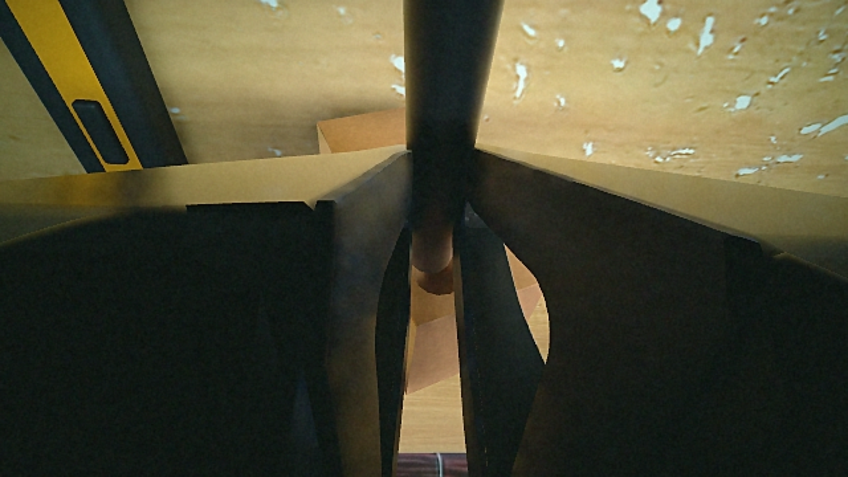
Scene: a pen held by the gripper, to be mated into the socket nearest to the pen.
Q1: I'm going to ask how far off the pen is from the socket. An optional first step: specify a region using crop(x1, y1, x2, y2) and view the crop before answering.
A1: crop(290, 90, 560, 360)
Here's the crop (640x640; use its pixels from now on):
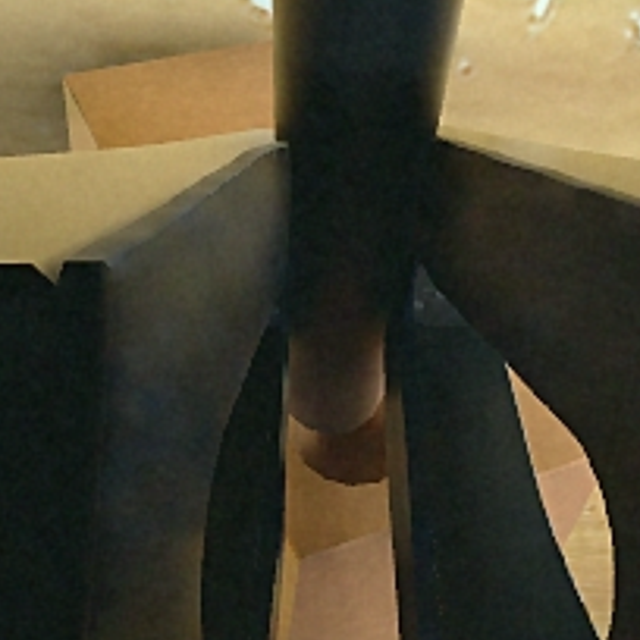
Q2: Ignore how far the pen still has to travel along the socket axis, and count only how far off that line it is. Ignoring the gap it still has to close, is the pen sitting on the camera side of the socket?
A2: No
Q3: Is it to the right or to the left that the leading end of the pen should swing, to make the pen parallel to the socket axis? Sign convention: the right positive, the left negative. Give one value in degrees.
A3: -1
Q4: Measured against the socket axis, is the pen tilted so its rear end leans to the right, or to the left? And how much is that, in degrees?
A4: left, 1 degree
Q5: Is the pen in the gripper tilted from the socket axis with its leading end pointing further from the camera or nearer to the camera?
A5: further
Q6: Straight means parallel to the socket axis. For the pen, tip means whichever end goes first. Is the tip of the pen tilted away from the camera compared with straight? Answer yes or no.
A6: yes
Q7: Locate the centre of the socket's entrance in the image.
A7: (351, 436)
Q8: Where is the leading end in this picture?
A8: (330, 389)
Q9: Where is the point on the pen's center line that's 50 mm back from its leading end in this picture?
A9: (360, 70)
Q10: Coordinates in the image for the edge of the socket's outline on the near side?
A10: (343, 485)
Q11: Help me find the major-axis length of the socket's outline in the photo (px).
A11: 116 px
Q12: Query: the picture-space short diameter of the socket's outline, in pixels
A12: 93 px
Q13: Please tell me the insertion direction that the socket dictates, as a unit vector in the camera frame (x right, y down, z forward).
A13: [-0.09, 0.65, 0.75]
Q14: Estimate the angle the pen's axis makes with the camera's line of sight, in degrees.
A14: 24 degrees
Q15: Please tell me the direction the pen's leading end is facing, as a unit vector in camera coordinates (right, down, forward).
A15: [-0.02, 0.43, 0.90]
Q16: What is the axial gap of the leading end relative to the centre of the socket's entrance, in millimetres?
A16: 5.4 mm
